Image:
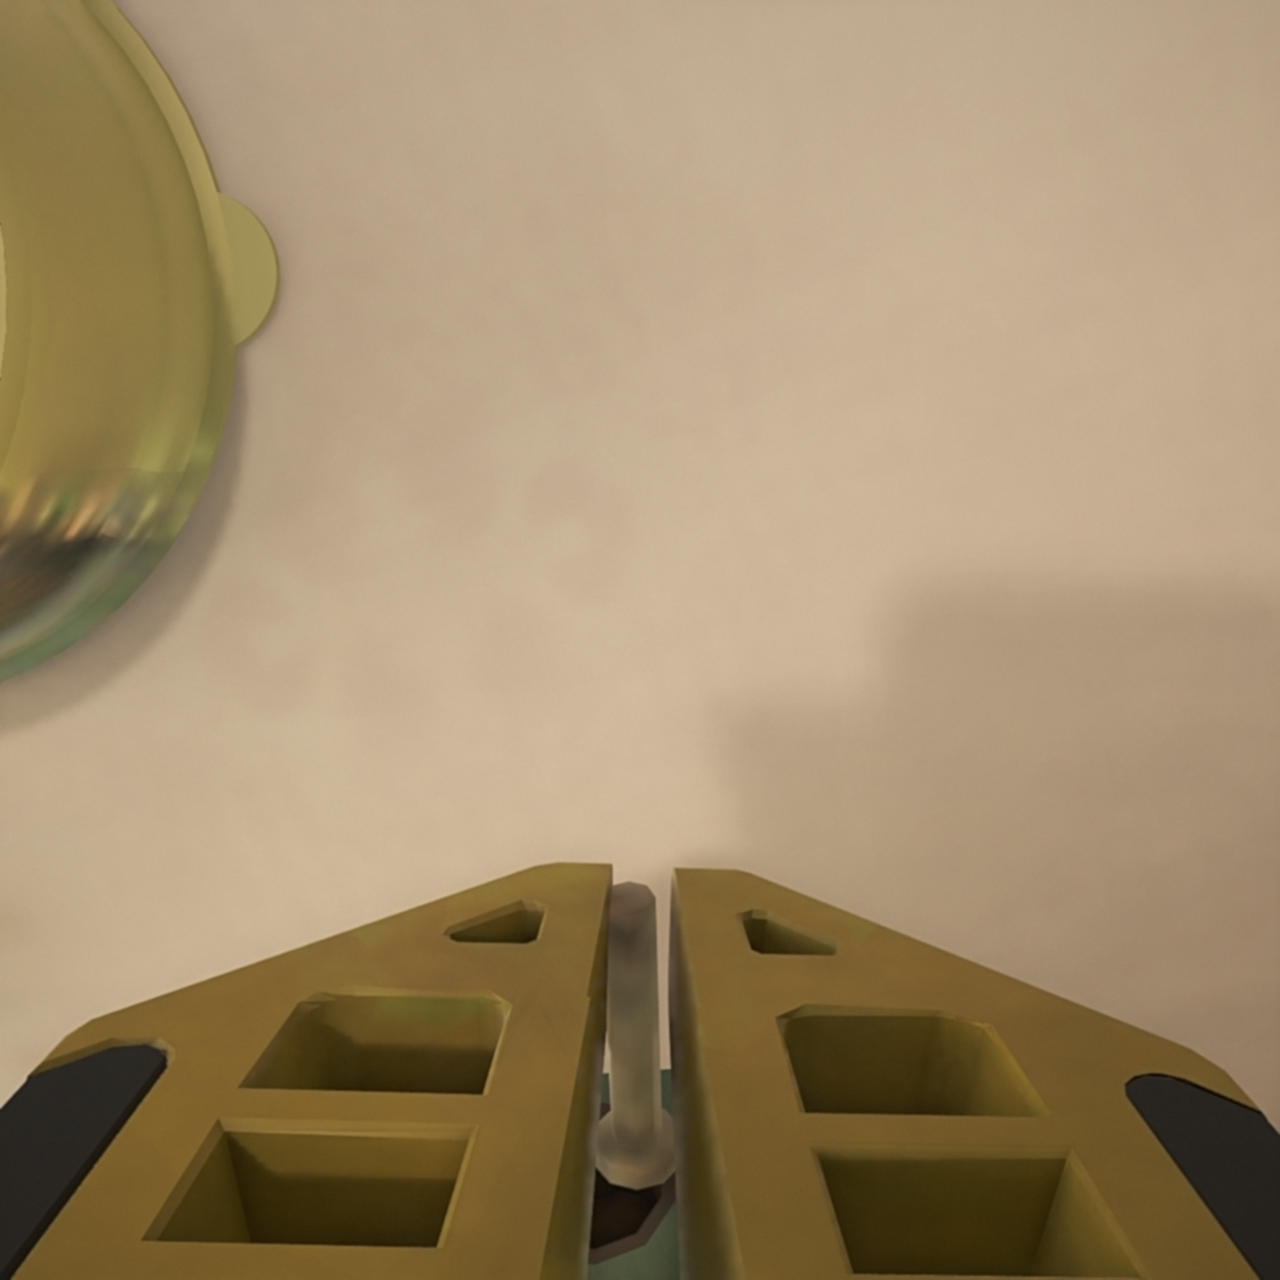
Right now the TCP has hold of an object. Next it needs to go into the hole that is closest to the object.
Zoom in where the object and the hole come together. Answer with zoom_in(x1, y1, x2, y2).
zoom_in(240, 650, 870, 1280)
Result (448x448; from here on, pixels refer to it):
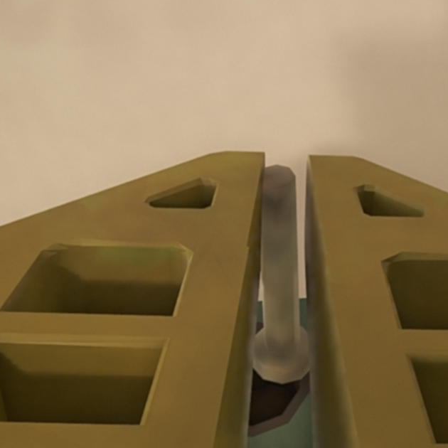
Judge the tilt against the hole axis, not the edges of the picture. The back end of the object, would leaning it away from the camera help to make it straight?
No
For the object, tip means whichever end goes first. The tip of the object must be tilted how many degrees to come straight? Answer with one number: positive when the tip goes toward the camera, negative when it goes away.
-17.2°
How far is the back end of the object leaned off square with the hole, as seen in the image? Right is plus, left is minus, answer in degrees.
10.7°
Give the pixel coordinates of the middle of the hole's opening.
[252, 376]
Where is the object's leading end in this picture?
[282, 360]
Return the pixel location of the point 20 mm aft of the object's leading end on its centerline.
[277, 208]
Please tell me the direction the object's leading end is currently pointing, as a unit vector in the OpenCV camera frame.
[0.03, 0.91, 0.42]
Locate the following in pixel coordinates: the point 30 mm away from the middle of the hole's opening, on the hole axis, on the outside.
[203, 229]
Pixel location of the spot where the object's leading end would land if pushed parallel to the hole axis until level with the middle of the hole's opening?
[286, 374]
